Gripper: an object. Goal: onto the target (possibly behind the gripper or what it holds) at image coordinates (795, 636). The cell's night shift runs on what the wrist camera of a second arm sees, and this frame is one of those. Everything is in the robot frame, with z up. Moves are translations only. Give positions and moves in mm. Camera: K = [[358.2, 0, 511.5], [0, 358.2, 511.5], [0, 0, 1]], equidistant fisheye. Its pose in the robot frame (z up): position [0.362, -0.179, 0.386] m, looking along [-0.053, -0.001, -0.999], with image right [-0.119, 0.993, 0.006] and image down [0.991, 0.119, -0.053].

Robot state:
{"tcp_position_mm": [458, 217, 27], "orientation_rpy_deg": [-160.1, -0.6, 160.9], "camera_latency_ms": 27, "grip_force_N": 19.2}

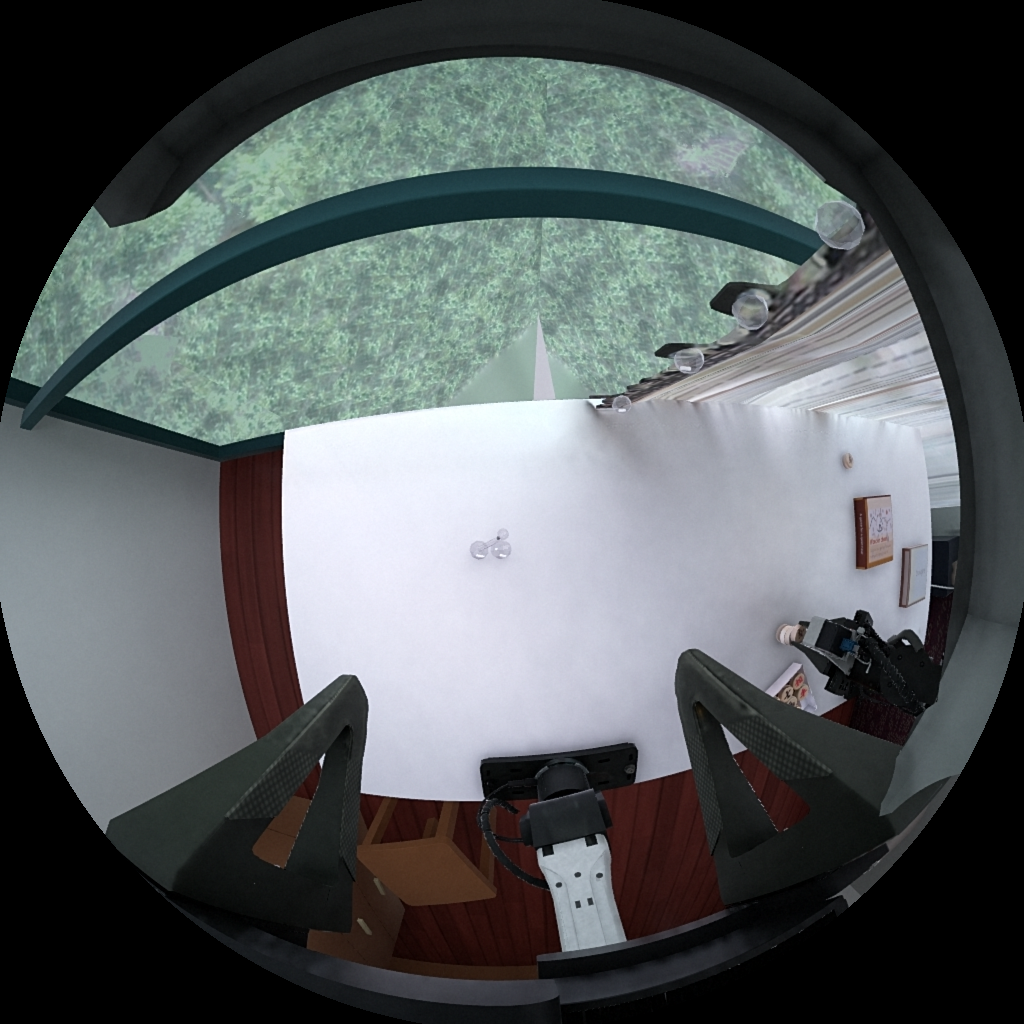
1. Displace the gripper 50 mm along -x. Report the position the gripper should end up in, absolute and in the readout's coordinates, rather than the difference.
[408, 217, 27]
